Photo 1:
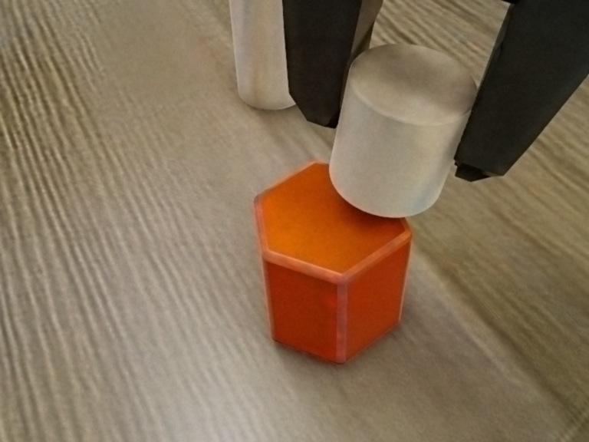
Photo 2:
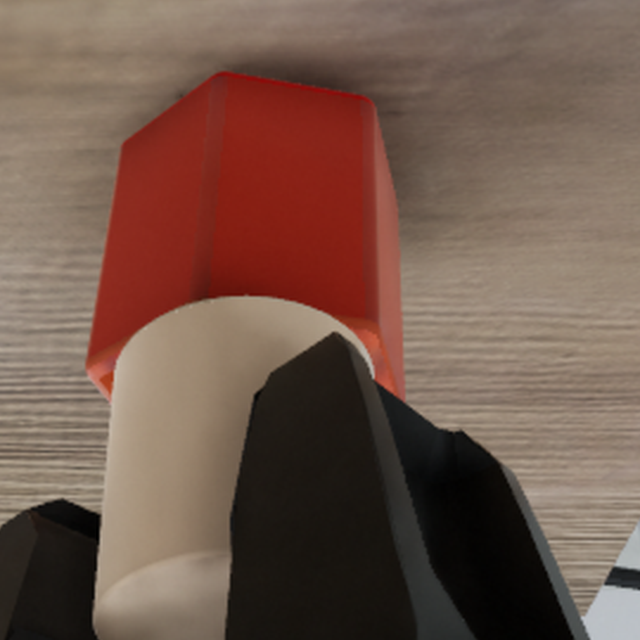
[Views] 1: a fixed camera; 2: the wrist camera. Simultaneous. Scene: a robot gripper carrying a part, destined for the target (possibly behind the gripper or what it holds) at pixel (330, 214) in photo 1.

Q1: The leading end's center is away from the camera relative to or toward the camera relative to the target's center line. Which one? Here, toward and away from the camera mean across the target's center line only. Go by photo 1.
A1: away

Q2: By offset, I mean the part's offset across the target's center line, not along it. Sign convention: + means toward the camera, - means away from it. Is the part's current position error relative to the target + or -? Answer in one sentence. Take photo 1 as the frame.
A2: The error is -.

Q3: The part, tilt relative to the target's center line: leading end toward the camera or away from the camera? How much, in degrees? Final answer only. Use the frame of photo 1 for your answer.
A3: 0°

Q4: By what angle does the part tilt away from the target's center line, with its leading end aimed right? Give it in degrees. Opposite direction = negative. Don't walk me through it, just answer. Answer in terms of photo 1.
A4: -8
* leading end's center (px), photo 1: (385, 176)
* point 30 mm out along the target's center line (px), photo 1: (330, 122)
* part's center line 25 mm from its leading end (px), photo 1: (406, 97)
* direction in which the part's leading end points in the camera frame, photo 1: [-0.09, 0.66, 0.75]
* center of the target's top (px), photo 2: (252, 402)
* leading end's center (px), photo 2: (245, 382)
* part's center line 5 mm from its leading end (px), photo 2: (245, 418)
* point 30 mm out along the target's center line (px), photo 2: (240, 631)
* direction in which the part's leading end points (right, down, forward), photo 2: [-0.06, -0.78, 0.63]
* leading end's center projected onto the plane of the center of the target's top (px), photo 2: (248, 333)
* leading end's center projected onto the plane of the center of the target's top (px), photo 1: (383, 194)

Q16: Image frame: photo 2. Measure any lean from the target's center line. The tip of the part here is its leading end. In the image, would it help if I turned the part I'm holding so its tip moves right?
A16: Yes

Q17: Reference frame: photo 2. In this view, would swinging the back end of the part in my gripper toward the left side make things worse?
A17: No
